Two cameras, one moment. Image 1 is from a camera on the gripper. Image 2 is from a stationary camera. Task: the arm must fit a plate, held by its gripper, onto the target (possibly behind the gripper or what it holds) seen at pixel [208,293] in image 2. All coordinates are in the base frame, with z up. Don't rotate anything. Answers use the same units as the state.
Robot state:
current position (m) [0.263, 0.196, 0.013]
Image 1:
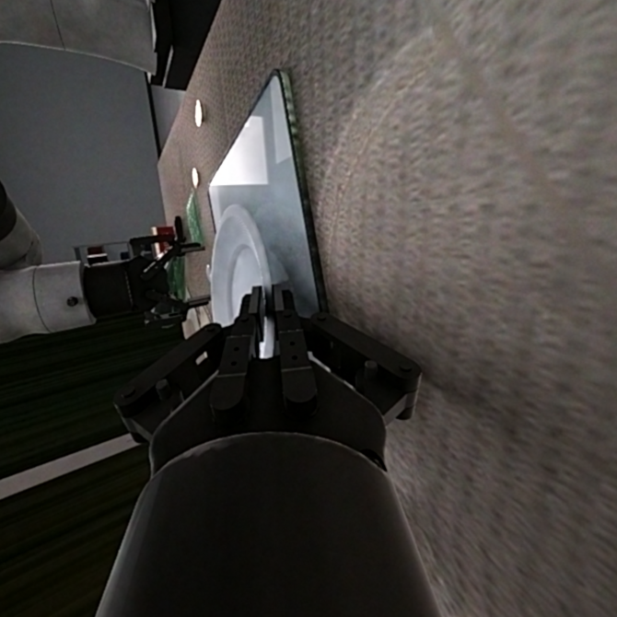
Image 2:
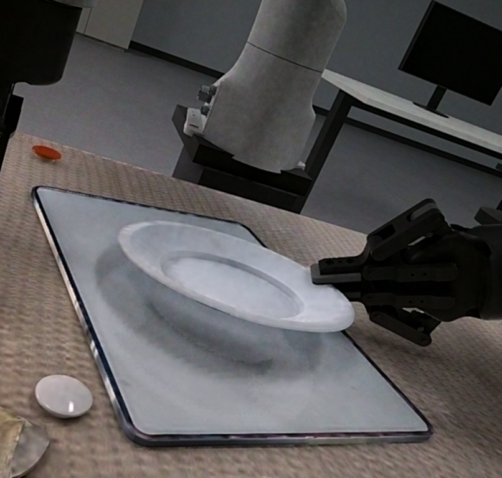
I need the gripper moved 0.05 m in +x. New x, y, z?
[0.313, 0.196, 0.013]
